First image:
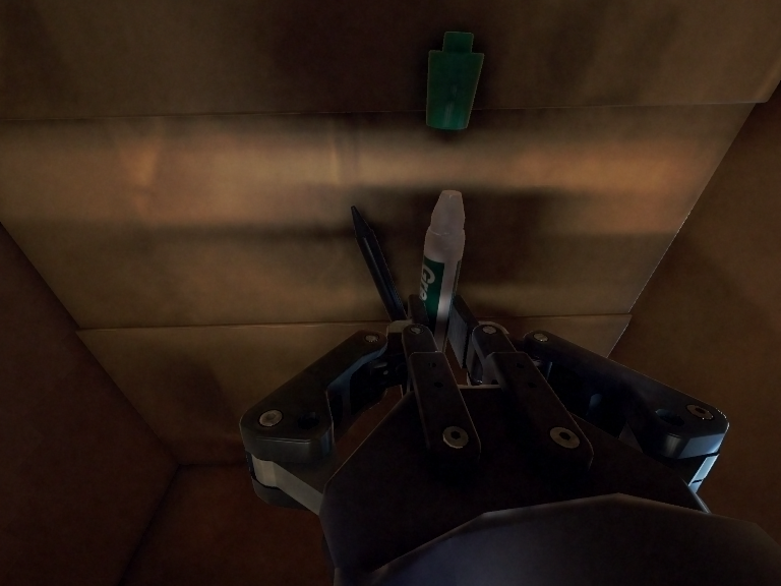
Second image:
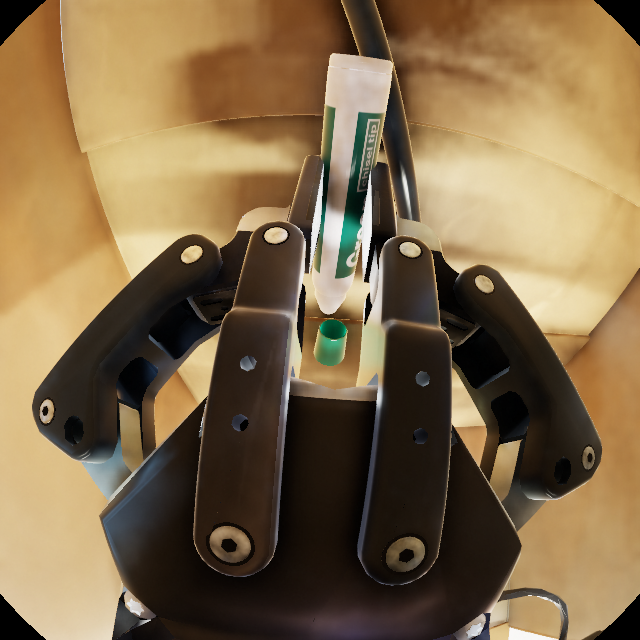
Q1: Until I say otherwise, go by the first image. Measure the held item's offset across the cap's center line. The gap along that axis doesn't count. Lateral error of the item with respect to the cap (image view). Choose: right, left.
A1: Right
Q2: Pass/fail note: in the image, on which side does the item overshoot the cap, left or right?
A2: Right
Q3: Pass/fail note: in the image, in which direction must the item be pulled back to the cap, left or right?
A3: Left
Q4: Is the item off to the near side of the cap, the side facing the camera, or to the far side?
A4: near
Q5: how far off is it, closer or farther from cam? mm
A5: closer, 7 mm
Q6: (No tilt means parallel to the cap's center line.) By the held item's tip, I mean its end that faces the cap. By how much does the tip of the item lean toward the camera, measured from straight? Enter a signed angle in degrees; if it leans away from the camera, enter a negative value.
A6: -6°
